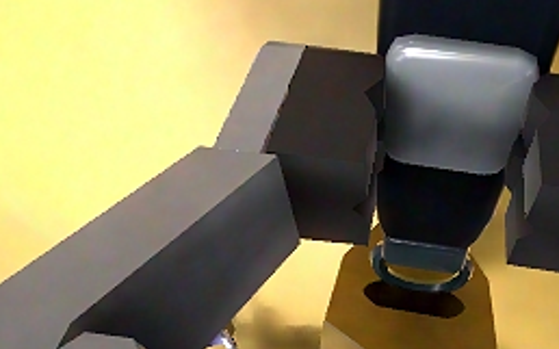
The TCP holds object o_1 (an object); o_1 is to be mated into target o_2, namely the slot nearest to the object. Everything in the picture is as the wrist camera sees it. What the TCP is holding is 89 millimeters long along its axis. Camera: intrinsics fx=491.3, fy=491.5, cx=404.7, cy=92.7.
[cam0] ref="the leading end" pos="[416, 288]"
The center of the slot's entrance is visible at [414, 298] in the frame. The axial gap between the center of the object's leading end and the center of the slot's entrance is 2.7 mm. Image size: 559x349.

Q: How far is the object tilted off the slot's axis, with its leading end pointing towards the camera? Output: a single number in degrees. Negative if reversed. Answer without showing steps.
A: -26

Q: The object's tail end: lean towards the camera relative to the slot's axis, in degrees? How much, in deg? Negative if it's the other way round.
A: 26

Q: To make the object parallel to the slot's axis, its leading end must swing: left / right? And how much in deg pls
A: 0 degrees
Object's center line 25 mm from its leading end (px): [427, 234]
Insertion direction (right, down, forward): [-0.16, 0.92, 0.35]
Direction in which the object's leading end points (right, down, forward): [-0.06, 0.68, 0.73]
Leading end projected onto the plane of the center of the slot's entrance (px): [414, 298]
